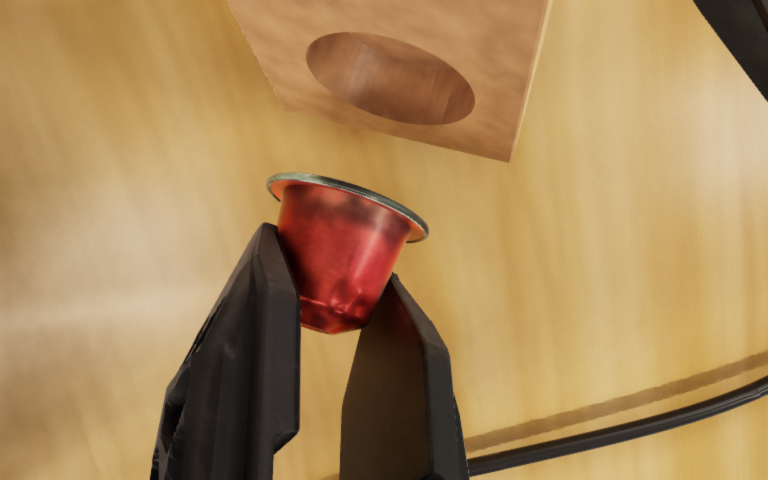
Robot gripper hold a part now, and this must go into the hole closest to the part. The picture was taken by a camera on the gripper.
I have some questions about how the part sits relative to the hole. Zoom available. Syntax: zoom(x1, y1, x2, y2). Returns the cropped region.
zoom(130, 0, 600, 470)
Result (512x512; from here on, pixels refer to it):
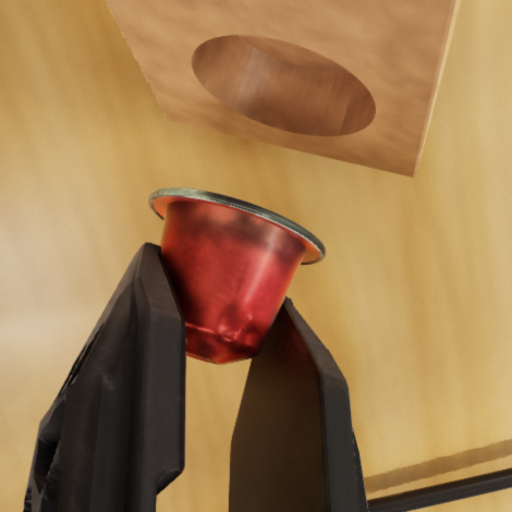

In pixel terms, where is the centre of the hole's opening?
(282, 90)

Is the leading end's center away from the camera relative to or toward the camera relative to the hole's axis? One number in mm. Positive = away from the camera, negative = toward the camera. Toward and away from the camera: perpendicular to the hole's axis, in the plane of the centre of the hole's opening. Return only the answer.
4.1

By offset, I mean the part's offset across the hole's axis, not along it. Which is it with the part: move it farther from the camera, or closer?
Move it closer to the camera, 4.1 mm.

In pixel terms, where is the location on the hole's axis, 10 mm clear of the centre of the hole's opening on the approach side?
(268, 134)

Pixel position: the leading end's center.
(238, 225)

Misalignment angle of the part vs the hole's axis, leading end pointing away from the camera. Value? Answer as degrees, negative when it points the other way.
0

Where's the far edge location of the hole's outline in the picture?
(271, 126)

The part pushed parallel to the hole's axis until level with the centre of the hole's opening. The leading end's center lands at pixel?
(278, 98)

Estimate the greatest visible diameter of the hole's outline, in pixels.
191

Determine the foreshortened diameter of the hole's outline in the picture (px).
85

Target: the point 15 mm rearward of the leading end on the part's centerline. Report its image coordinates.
(215, 295)

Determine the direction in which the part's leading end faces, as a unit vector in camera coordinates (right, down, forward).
[0.29, -0.93, 0.22]

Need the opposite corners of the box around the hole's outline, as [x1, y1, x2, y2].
[191, 34, 375, 136]
